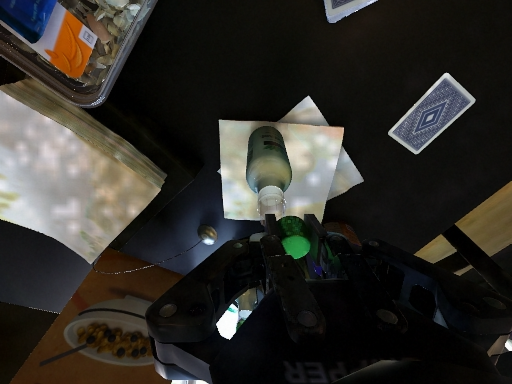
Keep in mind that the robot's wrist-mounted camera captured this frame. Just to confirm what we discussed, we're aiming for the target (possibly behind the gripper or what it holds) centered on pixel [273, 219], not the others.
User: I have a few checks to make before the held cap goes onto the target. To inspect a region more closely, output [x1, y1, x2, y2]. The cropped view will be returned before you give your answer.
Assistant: [240, 170, 340, 270]
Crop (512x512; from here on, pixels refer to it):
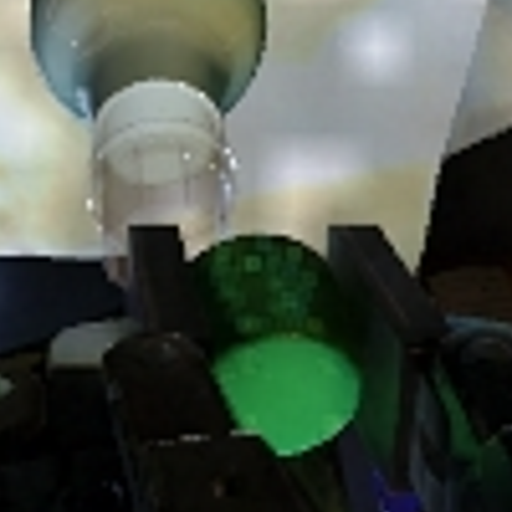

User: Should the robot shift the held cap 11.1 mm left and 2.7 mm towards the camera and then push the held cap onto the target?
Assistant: No. Swing the held cap's back end 4° left, pivoting on its leading end. Then make that move, and push it straight on.
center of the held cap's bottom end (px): (250, 299)
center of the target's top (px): (169, 254)
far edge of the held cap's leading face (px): (256, 360)
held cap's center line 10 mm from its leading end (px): (263, 347)
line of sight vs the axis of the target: 42°
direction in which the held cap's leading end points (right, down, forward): [-0.06, -0.53, 0.85]
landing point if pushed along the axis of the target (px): (243, 259)
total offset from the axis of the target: 11.4 mm
